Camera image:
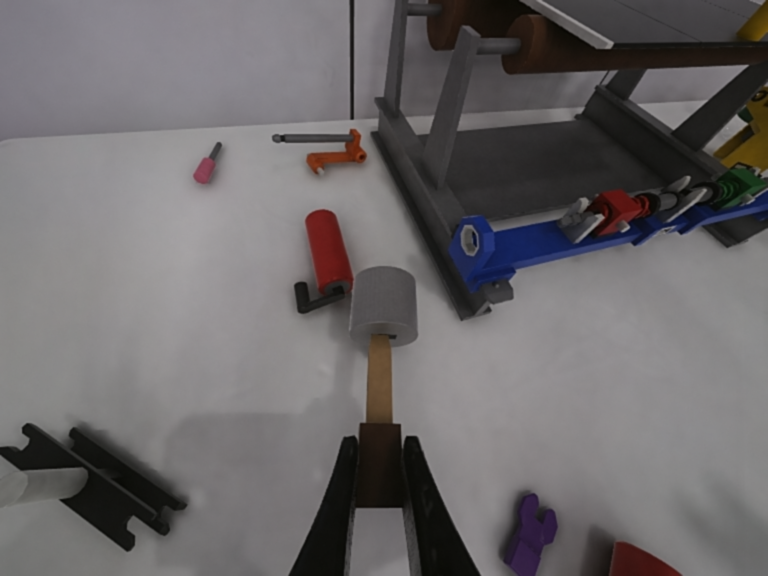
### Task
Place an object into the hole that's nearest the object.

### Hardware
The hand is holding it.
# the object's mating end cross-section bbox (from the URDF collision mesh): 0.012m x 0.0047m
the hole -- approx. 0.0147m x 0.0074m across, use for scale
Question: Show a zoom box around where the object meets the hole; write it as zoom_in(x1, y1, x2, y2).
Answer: zoom_in(330, 290, 450, 410)
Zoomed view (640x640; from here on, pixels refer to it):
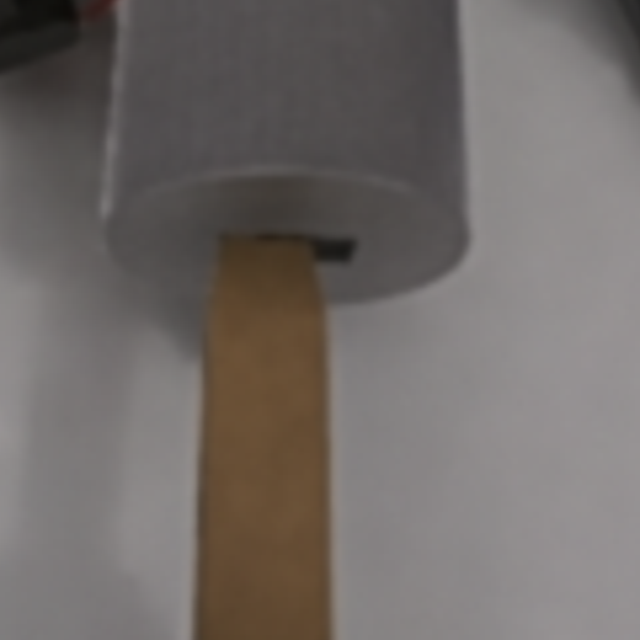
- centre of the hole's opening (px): [286, 248]
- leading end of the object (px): [265, 240]
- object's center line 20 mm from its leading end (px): [263, 429]
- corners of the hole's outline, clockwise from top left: [220, 232], [358, 239], [349, 263], [217, 257]
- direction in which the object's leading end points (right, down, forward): [0.00, -0.79, 0.61]
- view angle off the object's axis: 62°
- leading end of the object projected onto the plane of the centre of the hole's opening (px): [265, 220]
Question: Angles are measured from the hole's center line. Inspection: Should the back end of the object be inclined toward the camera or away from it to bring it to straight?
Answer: The back end should be inclined 7° away from the camera.
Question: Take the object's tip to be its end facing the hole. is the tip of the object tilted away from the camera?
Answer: yes
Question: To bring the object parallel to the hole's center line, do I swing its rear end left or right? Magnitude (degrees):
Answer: 1° left
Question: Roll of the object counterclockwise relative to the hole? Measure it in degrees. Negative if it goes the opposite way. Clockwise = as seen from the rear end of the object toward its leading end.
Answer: -3
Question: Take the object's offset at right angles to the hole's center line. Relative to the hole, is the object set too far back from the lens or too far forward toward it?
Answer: Too far forward toward the lens, 7.9 mm.
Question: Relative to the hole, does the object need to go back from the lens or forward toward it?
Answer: Back from the lens, 7.9 mm.
